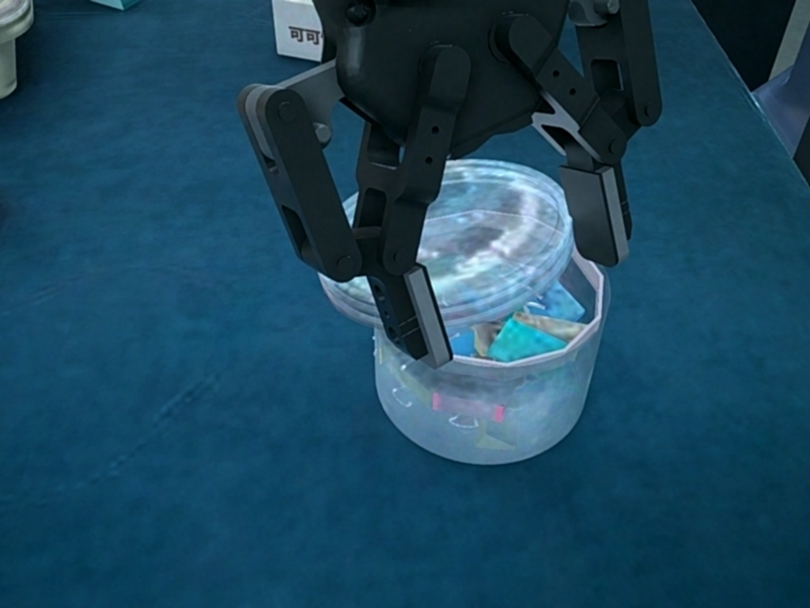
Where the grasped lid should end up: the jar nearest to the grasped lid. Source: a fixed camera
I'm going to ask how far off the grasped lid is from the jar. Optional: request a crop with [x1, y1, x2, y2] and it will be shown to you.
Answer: [170, 80, 670, 580]
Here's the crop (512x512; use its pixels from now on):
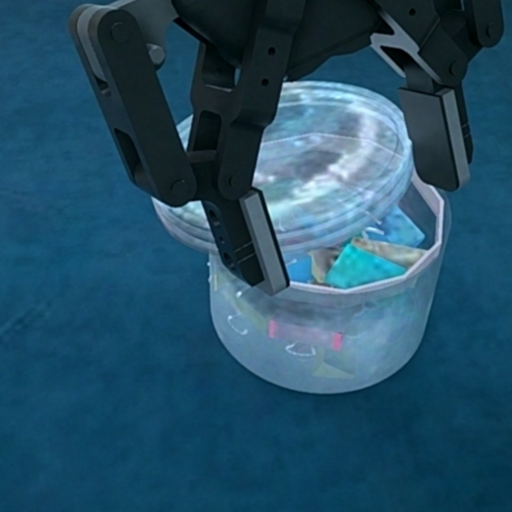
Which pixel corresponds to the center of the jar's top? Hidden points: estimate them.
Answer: (328, 204)
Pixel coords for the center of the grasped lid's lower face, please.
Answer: (281, 174)
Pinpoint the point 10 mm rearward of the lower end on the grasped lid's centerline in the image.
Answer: (277, 152)
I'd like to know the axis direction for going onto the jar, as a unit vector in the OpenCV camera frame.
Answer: [-0.01, 0.71, 0.70]
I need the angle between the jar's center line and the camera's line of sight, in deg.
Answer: 47°
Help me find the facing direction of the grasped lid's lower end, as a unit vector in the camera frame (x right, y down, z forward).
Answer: [0.20, 0.78, 0.60]
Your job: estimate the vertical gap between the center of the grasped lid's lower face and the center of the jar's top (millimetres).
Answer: 16.4 mm
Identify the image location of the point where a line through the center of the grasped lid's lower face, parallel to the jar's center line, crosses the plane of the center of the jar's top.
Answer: (279, 204)
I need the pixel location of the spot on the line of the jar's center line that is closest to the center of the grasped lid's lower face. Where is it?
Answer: (331, 174)
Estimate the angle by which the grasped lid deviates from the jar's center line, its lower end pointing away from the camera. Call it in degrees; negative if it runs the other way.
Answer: -6
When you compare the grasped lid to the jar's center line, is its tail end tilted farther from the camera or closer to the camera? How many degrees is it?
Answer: Farther, 6°
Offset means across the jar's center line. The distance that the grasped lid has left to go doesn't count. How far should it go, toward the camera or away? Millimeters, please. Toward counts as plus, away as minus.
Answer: -2.4 mm
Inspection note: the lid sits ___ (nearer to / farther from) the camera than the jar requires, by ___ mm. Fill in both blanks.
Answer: Nearer to, 2.4 mm
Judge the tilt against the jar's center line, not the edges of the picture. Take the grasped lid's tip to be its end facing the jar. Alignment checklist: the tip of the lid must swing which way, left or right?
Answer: left
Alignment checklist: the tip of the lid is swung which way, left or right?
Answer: right
